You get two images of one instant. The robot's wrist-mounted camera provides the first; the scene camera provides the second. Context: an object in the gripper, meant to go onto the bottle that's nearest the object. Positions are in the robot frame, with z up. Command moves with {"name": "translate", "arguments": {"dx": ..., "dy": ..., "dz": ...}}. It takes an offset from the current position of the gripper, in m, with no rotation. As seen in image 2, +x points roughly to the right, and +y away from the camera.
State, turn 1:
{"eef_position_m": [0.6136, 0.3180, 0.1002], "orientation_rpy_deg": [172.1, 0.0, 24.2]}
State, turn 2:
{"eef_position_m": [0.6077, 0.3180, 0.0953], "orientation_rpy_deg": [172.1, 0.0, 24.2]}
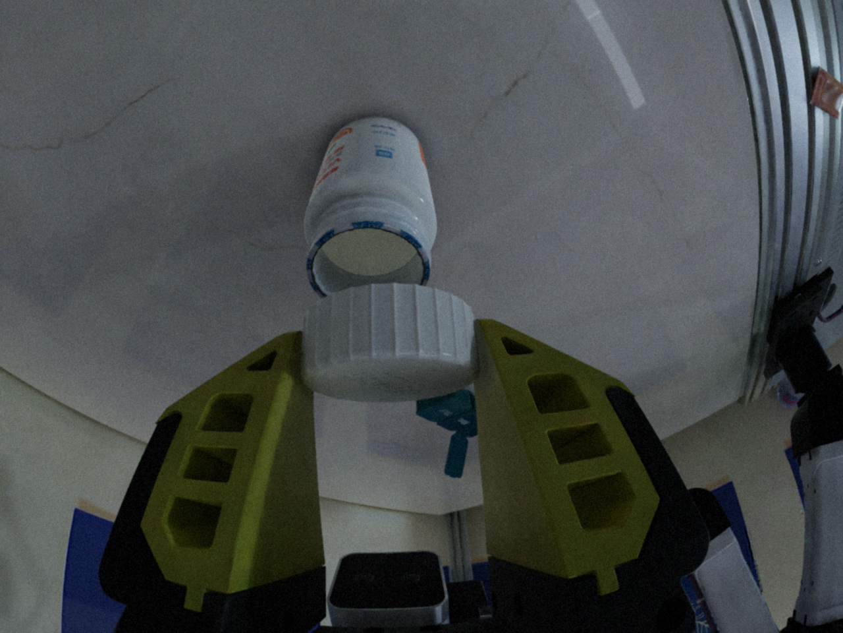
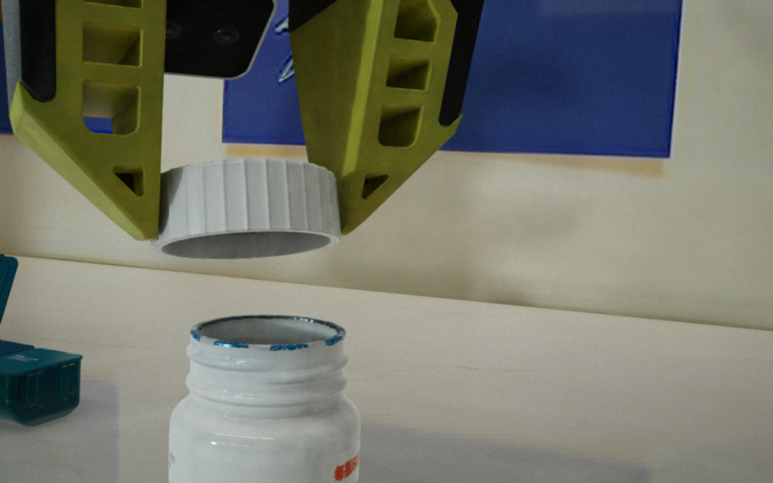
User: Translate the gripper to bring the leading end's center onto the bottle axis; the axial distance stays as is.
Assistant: {"name": "translate", "arguments": {"dx": 0.0051, "dy": 0.0026, "dz": 0.0000}}
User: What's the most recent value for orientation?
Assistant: [172.1, 0.0, 24.2]
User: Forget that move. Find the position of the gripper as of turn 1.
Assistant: [0.6136, 0.3180, 0.1002]
